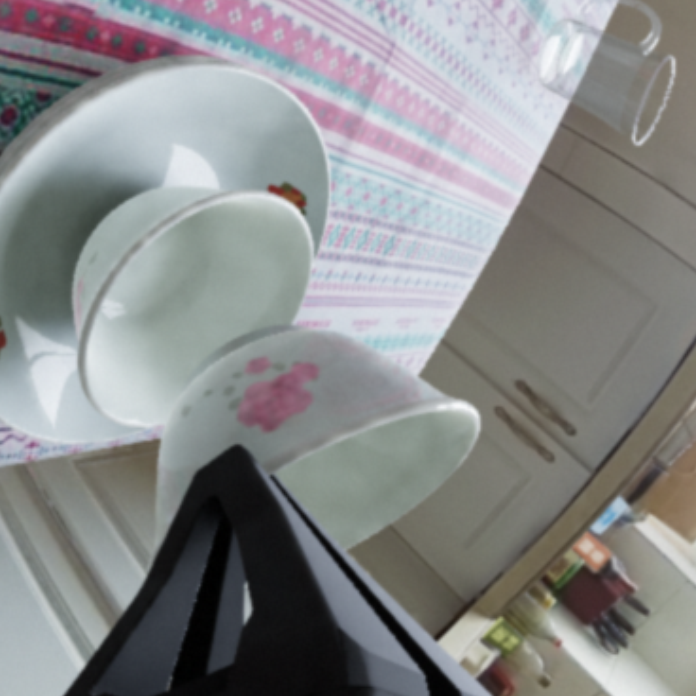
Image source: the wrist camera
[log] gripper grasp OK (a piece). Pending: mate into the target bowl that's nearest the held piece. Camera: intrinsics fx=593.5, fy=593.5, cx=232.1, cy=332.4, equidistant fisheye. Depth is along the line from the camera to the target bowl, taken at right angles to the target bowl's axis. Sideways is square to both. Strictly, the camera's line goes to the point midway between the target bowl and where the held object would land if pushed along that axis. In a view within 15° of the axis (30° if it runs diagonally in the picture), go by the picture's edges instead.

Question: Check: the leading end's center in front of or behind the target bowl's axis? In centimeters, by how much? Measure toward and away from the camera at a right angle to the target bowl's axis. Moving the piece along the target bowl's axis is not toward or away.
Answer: In front, 0.6 cm
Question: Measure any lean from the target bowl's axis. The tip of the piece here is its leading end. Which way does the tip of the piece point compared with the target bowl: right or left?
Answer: Right
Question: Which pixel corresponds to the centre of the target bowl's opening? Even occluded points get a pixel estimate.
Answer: (208, 321)
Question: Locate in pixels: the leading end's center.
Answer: (254, 379)
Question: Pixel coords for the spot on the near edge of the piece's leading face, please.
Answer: (221, 346)
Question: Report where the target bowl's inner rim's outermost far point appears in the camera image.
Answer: (256, 369)
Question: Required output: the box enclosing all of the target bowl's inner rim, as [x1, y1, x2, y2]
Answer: [89, 199, 309, 421]
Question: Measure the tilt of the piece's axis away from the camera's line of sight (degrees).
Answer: 59°
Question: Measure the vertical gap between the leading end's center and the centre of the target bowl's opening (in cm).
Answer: 3.6 cm
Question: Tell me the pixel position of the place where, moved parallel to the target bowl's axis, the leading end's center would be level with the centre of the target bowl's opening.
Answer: (195, 320)
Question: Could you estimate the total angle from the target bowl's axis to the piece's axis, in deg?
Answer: 15°
